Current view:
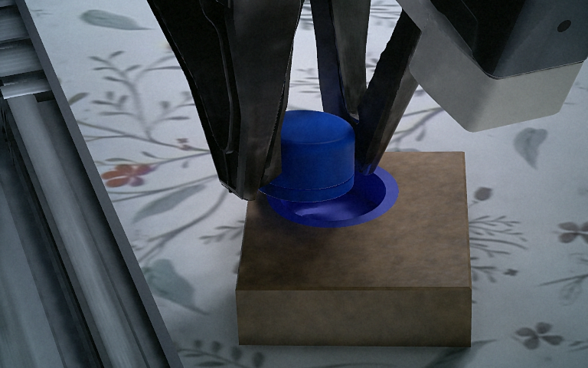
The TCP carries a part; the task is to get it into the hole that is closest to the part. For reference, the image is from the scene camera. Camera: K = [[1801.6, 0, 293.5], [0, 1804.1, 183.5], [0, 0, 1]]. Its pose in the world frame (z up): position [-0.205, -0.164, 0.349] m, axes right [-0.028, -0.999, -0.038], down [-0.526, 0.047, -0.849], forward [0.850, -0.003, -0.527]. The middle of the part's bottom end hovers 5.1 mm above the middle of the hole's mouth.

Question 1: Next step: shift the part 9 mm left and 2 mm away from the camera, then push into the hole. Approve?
No. That move goes the wrong way. Swing the part's top 4° left and 7° toward the camera, pivoting on its lower end. Shift the part 9 mm right and 2 mm away from the camera. Then slide it straight in.
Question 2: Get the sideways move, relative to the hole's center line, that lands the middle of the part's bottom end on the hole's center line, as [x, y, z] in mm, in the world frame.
[1.5, -8.7, 0.0]
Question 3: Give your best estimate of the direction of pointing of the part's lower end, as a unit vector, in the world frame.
[-0.13, 0.07, -0.99]
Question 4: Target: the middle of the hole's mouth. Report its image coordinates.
(332, 191)
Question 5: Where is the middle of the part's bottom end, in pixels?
(302, 181)
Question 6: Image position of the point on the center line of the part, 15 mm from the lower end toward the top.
(304, 134)
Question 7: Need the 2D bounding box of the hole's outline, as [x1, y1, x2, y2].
[278, 163, 386, 220]
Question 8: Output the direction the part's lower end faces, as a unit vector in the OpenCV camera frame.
[-0.03, 0.91, 0.41]
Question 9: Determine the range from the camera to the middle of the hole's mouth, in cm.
53.8 cm
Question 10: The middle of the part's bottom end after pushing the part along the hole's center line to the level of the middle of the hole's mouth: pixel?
(303, 195)
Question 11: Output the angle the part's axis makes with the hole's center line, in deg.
8°
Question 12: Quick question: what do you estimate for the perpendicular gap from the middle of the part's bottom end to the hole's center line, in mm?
9 mm
